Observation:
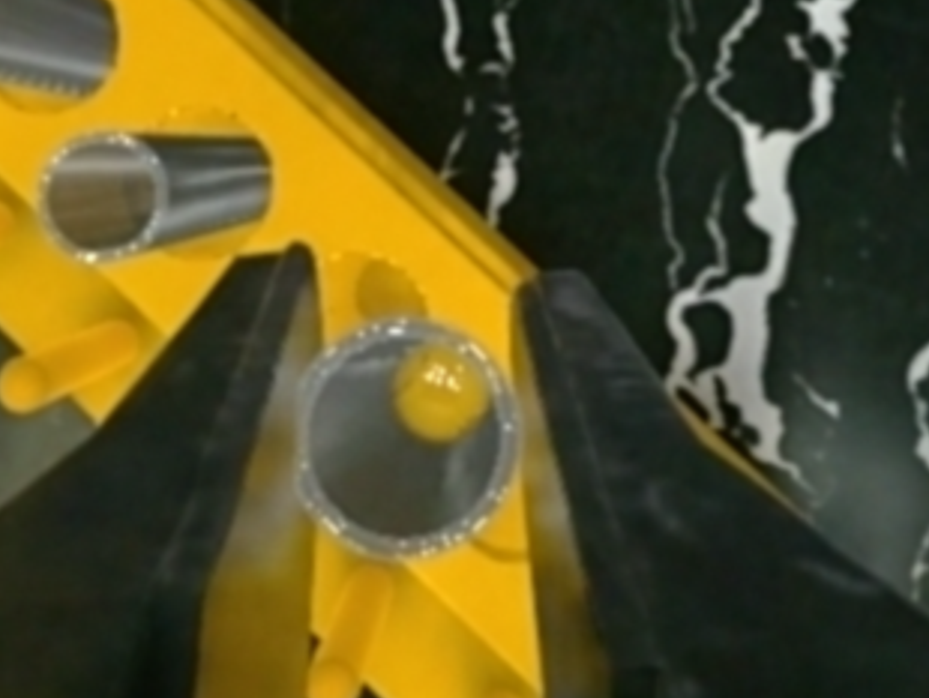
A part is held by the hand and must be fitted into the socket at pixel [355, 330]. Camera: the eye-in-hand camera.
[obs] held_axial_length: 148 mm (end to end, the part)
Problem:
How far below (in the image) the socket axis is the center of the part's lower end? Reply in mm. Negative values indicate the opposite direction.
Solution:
6.7

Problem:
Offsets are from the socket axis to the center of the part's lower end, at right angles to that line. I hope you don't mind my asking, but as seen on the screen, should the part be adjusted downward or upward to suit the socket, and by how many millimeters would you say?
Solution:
Upward, 6.7 mm

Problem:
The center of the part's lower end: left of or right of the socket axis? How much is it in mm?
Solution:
13.6 mm right

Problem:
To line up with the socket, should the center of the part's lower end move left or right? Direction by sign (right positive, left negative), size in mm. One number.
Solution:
-13.6

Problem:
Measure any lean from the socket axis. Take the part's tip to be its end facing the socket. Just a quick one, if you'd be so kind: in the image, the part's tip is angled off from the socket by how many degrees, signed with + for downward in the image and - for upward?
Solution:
+6°

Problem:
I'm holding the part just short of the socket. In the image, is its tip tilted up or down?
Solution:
Down

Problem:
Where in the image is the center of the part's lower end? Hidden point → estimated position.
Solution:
[443, 389]

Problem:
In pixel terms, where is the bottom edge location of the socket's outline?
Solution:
[354, 408]

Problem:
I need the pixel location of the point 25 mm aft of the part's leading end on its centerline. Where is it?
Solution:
[439, 393]

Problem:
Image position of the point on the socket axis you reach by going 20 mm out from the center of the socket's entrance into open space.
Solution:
[341, 344]

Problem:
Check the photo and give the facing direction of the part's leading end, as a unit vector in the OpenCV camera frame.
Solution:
[0.00, 0.23, 0.97]

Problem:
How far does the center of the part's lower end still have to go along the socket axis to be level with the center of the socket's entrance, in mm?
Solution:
Unclear from nearly end-on: probably 10 to 41 mm. A side view would settle it.

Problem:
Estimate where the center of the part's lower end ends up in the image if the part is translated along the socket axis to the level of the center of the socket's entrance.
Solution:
[447, 377]

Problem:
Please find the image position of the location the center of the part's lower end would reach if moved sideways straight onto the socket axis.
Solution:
[345, 340]
